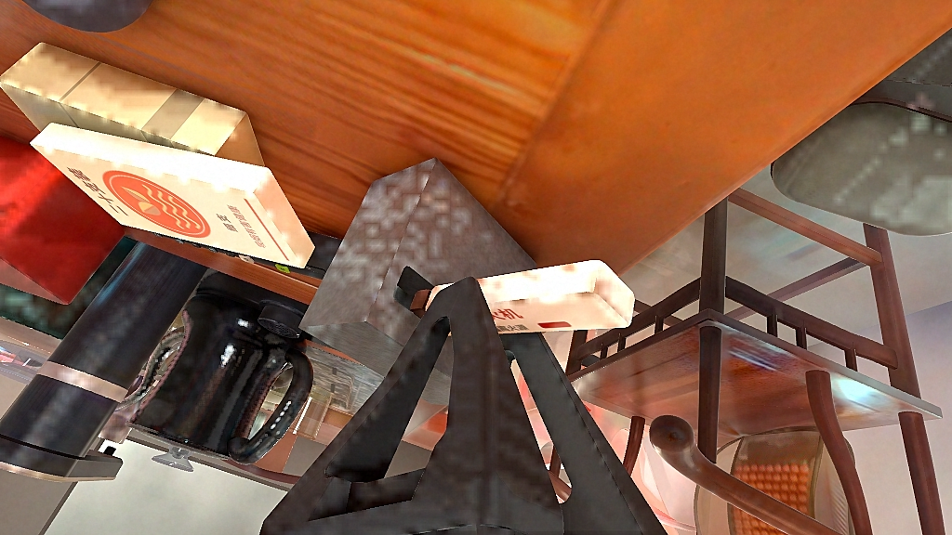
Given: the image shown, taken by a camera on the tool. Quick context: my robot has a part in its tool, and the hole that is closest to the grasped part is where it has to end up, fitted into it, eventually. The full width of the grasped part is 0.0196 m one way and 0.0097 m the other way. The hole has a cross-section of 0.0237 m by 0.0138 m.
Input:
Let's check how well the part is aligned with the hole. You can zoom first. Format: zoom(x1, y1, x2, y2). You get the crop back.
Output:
zoom(330, 150, 650, 470)
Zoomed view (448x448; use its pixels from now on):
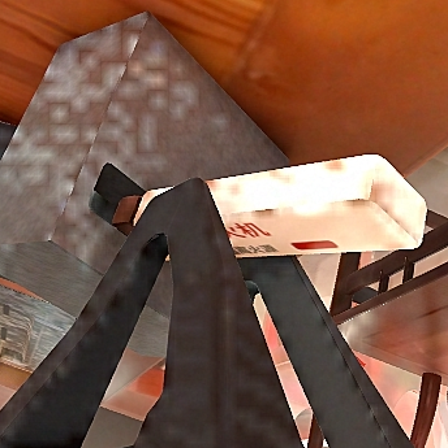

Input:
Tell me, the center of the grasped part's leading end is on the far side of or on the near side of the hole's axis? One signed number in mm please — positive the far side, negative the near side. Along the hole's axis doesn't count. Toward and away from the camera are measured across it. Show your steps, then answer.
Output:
Leading end at [139, 228], hole at [128, 207]
Gap along the axis ≈ 3.0 mm
Pushed straight in, it lands at [131, 229]
Its miss has a component of 0.5 px to the far side
Scale that way ≈ 2.89 px/mm
Offset = 0.5 / 2.89 = 0.2 mm
Answer: +0.2

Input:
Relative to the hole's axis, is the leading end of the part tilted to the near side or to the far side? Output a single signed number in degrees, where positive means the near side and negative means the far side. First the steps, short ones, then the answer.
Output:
If it were straight, the part would be seen about 44° from end-on
It's seen about 39° from end-on
Its rear end leans 44 - 39 = 5° to the near side, so its leading end points to the far side
Answer: -5

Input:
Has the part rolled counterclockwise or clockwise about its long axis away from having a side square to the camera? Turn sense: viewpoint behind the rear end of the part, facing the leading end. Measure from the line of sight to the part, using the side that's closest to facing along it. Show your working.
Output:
Across its leading end, its midline runs from [133, 245] to [145, 212]
Square to the camera, that would run from [141, 247] to [137, 210]
So it's rolled about 32° clockwise
Answer: Clockwise

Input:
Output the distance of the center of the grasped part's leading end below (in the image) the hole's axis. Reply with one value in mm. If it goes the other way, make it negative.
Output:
+5.7
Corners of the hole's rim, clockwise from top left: [106, 159], [166, 207], [150, 253], [86, 206]
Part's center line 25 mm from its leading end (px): [210, 221]
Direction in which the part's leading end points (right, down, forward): [-0.70, 0.13, 0.70]
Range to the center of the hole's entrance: 17.1 cm
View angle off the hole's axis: 43°
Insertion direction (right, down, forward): [-0.76, 0.13, 0.64]
